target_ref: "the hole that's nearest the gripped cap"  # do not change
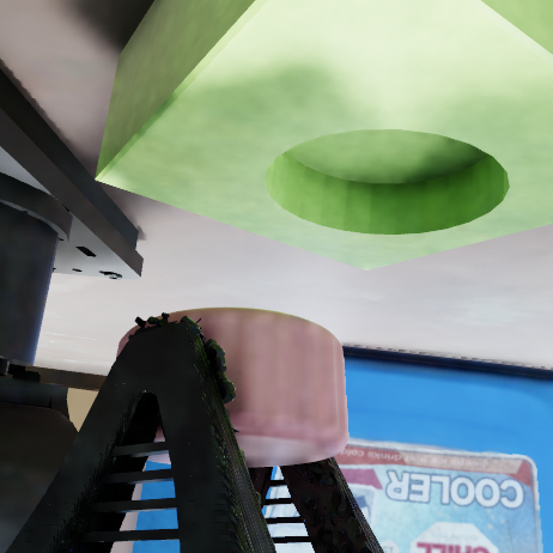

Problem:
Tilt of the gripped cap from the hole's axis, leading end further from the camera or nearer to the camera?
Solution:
further
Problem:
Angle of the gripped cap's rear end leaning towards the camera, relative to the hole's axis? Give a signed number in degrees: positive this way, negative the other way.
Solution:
10
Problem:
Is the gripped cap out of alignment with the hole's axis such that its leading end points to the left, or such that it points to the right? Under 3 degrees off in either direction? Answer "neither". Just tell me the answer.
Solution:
left
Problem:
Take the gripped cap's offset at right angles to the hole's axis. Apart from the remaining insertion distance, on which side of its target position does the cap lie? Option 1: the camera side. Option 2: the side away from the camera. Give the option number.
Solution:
2
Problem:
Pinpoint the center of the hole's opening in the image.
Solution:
(380, 192)
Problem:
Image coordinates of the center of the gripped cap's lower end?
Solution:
(231, 346)
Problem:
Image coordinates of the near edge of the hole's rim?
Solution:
(404, 129)
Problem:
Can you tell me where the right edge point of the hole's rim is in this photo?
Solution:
(501, 202)
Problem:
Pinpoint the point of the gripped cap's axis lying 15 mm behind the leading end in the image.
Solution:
(230, 407)
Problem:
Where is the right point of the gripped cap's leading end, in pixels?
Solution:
(339, 345)
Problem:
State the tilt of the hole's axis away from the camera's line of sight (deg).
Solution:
65 degrees
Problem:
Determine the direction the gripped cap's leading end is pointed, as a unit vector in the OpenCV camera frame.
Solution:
[0.01, -0.93, 0.38]
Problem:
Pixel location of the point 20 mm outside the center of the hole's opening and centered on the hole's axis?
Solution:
(373, 273)
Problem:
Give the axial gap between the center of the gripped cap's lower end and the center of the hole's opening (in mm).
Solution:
39.1 mm
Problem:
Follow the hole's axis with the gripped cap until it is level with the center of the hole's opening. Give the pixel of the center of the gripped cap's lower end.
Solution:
(251, 197)
